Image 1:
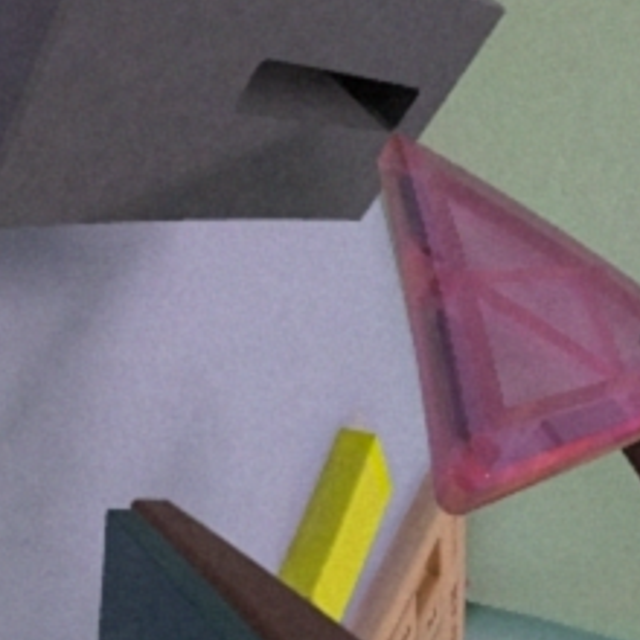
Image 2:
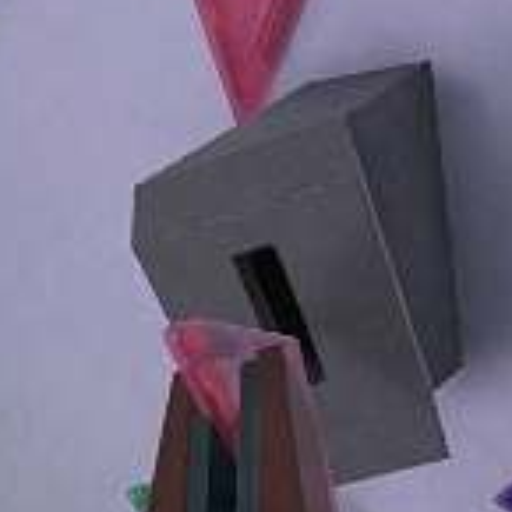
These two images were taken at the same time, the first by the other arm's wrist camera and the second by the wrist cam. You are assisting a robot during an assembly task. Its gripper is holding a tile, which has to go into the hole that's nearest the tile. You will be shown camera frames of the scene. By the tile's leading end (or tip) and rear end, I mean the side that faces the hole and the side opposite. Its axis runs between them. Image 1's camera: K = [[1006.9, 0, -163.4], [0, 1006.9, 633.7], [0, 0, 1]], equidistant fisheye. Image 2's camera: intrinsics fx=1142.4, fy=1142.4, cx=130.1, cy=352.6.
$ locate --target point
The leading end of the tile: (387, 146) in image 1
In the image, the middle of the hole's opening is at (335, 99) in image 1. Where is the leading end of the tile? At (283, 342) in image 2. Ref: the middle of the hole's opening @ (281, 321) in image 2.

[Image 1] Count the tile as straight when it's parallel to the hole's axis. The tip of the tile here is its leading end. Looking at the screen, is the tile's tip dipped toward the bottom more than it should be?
Yes

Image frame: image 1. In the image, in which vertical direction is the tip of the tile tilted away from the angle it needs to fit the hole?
Down

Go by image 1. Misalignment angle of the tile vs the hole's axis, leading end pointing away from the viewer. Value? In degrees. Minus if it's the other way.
1

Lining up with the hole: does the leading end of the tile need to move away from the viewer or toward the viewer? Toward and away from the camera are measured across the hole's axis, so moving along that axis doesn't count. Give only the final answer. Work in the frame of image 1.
toward

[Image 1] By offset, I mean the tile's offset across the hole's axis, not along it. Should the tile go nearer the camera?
Yes

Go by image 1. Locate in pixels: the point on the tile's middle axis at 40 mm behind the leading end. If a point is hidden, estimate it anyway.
(588, 349)

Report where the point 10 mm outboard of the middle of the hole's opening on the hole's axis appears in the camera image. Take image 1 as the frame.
(380, 143)

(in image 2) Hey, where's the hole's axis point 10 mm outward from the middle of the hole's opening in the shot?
(284, 350)

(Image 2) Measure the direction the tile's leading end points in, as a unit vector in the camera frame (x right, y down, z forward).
[0.09, -0.66, 0.74]

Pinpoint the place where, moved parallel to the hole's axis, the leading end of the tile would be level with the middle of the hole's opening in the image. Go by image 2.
(280, 312)

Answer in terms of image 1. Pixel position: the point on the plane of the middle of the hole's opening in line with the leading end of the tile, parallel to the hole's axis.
(342, 102)
